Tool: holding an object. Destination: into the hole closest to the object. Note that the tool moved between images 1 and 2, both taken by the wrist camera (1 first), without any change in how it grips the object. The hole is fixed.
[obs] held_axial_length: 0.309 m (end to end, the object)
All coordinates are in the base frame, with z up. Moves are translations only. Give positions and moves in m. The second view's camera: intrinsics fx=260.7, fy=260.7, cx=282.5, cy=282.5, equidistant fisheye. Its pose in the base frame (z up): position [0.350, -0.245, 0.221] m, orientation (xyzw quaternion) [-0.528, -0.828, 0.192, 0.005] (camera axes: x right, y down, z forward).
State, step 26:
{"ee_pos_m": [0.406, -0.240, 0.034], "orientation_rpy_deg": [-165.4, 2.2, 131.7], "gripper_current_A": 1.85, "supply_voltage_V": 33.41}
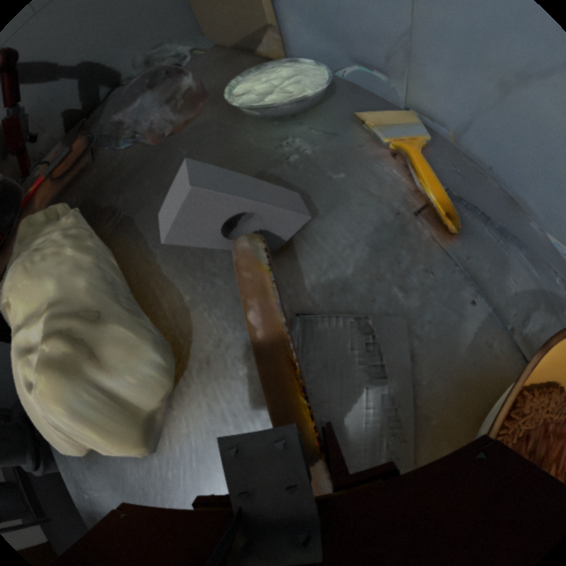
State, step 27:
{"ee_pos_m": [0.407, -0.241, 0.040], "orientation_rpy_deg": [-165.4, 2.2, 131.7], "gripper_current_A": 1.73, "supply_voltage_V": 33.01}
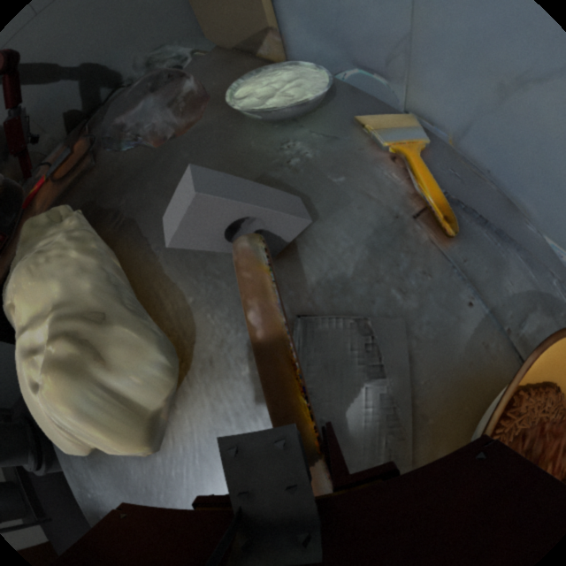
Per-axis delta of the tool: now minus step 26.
[0.001, -0.001, 0.006]
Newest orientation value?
[-165.4, 2.2, 131.7]
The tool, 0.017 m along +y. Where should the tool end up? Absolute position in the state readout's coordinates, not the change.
[0.407, -0.224, 0.040]
